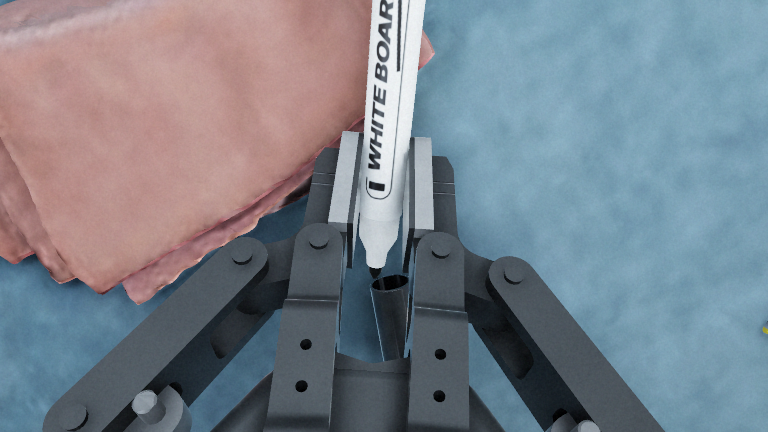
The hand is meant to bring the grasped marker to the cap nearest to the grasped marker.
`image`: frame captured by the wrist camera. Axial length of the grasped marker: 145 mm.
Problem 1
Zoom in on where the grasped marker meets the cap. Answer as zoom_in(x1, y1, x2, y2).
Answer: zoom_in(290, 170, 450, 330)
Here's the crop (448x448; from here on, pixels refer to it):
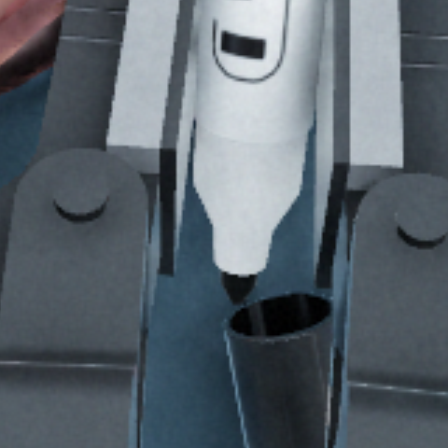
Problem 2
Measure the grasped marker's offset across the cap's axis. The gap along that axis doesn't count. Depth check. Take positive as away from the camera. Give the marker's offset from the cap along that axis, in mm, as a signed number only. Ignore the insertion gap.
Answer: -2
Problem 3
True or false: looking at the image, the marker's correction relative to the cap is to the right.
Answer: True
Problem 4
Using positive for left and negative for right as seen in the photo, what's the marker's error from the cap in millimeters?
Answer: +5 mm
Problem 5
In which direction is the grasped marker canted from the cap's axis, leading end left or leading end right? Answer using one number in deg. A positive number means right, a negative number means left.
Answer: -13
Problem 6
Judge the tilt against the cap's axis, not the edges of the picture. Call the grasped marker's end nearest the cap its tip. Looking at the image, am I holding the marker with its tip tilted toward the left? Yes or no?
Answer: Yes
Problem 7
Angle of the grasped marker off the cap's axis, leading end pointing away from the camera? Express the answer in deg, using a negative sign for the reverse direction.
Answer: 14
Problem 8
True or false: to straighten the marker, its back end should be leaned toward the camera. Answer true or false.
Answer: false
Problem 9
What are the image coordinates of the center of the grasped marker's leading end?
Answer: (236, 301)
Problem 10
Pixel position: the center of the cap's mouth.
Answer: (280, 315)
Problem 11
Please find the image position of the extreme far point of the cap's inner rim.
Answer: (276, 296)
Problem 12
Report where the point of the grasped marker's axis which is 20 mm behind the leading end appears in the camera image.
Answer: (249, 161)
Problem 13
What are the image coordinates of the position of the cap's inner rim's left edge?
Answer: (229, 324)
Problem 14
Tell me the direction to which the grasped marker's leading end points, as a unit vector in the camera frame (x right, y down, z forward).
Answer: [-0.08, 0.88, 0.47]
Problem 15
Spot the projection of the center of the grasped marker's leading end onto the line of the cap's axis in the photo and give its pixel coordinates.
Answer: (276, 289)
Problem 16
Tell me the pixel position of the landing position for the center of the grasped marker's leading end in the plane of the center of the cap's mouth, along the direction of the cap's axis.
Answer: (241, 327)
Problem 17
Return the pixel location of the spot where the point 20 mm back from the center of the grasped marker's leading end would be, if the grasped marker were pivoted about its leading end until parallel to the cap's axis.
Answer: (208, 148)
